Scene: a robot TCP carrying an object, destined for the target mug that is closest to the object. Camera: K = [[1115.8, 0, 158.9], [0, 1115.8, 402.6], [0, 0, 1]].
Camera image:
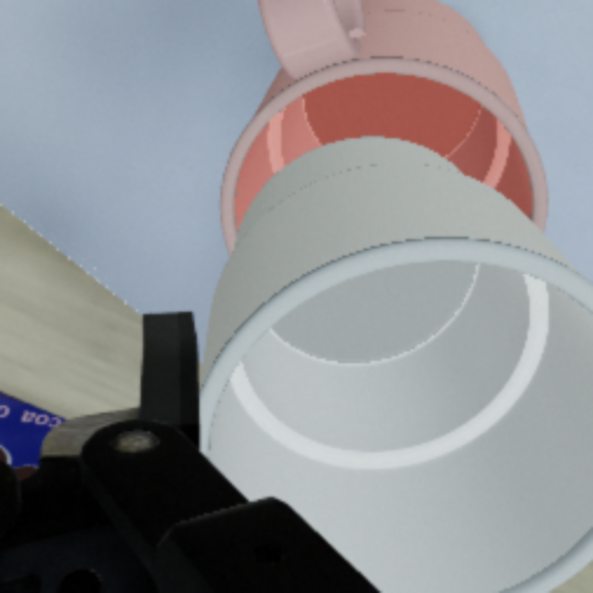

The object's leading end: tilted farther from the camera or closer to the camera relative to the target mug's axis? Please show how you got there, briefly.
Leading end at [360, 258]
50 mm back along its center line: [402, 397]
If it were straight, that would be at [339, 422]
The difference has a component of 28.2 px closer to the camera
At about 5.41 px/mm, that's 28.2 / 5.41 = 5.2 mm
Its tail end leans asin(5.2 / 50) = 6° that way, so its leading end points farther from the camera
=> Farther
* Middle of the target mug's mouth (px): [378, 218]
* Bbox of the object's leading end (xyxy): [234, 134, 489, 367]
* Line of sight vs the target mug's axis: 27 degrees
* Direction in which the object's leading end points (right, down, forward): [0.03, -0.52, 0.86]
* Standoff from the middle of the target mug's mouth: 14.6 mm
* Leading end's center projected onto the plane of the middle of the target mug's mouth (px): [364, 221]
